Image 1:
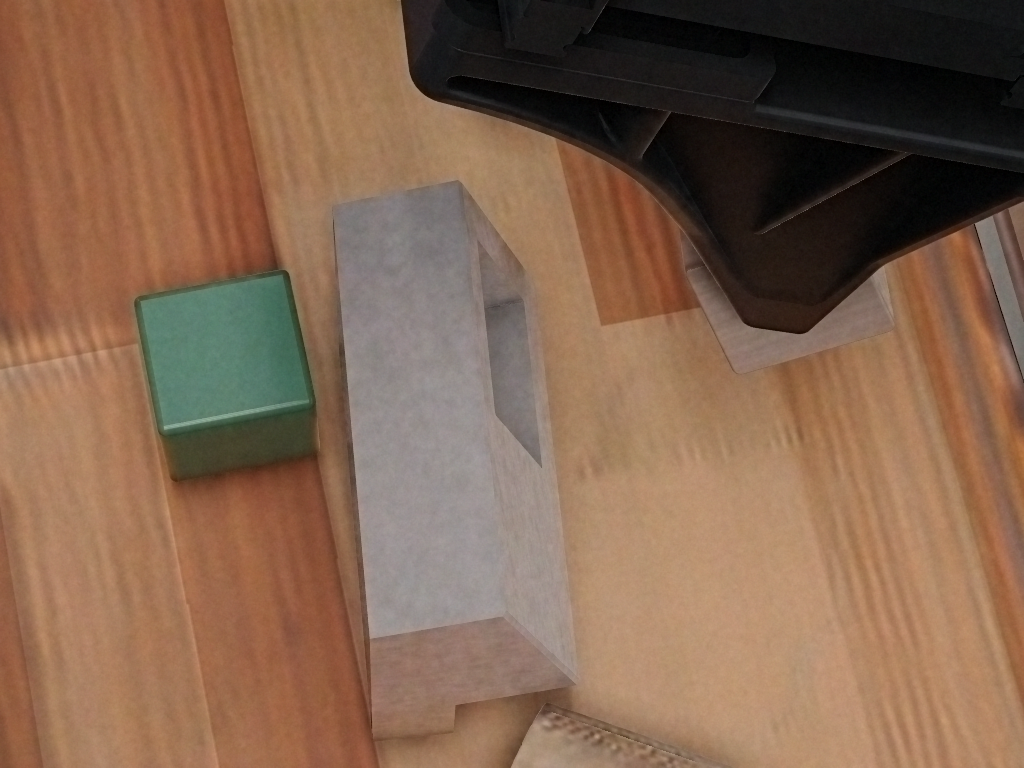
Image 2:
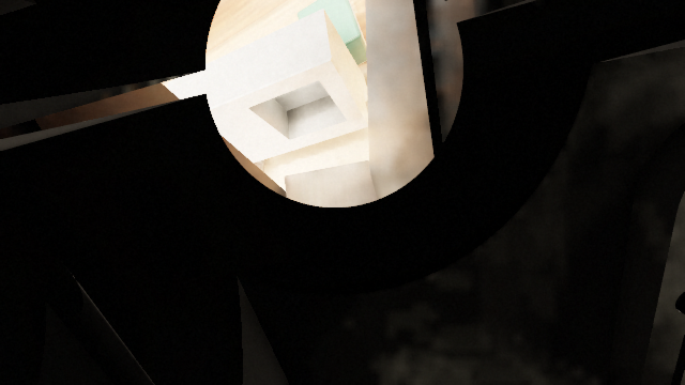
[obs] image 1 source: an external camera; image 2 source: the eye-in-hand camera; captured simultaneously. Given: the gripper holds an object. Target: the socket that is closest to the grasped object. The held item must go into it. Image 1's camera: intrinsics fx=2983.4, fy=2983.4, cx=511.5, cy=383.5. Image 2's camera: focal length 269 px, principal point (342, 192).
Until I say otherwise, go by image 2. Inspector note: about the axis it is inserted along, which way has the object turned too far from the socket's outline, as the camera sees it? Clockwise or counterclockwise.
clockwise
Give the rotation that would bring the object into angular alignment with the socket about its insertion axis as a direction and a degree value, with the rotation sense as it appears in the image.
anticlockwise 21 deg
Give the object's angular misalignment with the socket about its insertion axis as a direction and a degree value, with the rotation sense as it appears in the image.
clockwise 21 deg
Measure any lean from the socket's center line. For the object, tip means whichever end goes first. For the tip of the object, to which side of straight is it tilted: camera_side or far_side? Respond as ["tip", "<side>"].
["tip", "far_side"]
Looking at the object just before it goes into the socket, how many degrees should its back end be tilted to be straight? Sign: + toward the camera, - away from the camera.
-5°
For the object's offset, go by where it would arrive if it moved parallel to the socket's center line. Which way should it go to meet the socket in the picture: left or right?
Left
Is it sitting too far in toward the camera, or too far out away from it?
Too far in toward the camera
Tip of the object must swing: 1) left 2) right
2
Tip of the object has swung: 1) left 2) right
1
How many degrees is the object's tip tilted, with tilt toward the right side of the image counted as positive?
-3°
